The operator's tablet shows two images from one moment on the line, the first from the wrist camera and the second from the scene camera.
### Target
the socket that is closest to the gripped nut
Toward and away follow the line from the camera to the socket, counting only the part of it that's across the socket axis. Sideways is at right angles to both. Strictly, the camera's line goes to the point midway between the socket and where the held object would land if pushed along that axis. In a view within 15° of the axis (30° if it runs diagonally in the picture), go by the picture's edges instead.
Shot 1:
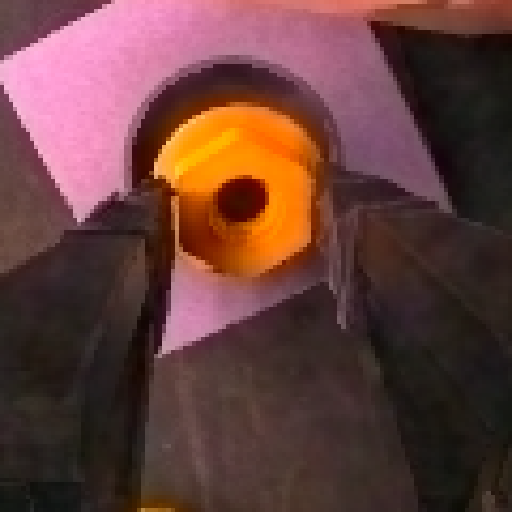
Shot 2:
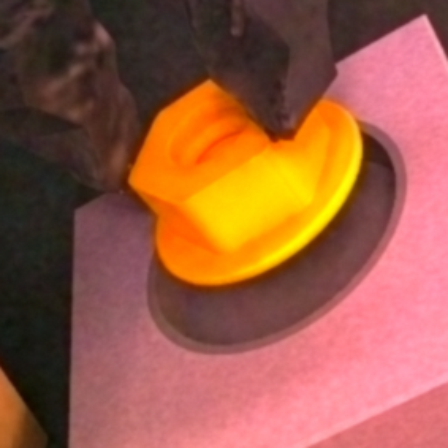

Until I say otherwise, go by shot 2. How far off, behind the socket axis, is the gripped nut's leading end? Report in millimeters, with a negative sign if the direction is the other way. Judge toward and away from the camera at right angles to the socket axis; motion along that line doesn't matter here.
3.7
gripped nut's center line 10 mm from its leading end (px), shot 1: x=243, y=207
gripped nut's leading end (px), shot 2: x=259, y=193
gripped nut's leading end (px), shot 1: x=240, y=191
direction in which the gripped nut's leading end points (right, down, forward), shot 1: [-0.01, -0.20, 0.98]
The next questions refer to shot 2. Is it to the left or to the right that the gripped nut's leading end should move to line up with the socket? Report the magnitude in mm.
2.0 mm left
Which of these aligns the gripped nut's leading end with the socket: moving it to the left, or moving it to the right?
left
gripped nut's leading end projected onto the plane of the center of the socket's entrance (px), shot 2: x=271, y=207
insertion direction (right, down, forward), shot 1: [0.01, -0.18, 0.98]
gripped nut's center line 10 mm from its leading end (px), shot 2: x=220, y=143
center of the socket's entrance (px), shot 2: x=270, y=228
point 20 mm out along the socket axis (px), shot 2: x=188, y=128
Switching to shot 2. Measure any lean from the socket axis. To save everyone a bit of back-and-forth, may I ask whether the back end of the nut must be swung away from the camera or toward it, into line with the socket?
Toward
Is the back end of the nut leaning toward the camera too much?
No
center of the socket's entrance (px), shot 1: x=233, y=166
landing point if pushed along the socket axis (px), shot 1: x=239, y=186
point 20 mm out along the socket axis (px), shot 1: x=237, y=195
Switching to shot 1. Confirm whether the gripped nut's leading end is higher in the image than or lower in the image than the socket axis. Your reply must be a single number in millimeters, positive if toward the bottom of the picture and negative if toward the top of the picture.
4.0
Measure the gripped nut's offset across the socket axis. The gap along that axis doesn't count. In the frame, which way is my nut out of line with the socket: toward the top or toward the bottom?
bottom
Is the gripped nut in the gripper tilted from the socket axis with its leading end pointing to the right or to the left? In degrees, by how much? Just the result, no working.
1 degree left
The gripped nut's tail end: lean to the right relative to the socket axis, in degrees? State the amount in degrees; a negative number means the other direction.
1
